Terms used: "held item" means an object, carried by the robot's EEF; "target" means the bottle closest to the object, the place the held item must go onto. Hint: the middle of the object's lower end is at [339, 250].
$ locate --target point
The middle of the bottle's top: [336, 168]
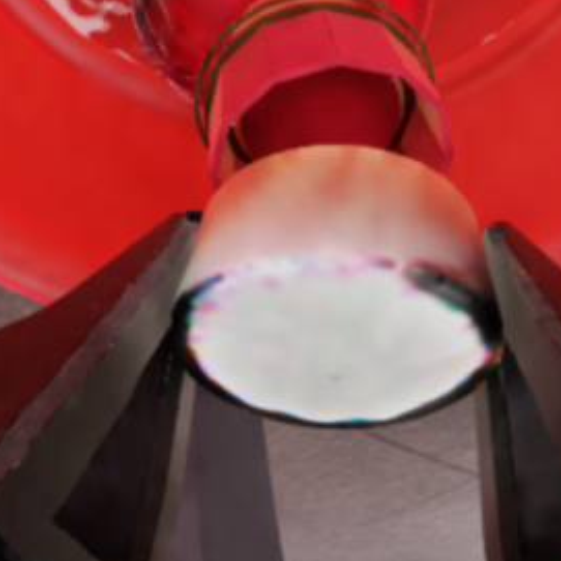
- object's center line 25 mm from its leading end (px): [334, 378]
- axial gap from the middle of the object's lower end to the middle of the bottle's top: 6.6 mm
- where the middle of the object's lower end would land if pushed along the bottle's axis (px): [332, 223]

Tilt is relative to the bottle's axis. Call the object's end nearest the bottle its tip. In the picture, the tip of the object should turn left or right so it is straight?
left

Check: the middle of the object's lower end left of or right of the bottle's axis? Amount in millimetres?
left, 3.0 mm

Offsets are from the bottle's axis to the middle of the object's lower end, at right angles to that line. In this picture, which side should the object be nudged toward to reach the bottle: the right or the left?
It should be nudged toward the right.

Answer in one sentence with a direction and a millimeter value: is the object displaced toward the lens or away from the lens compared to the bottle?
It is displaced 12.0 mm away from the lens.

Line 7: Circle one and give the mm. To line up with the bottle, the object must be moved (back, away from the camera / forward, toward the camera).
Forward, toward the camera, 12.0 mm
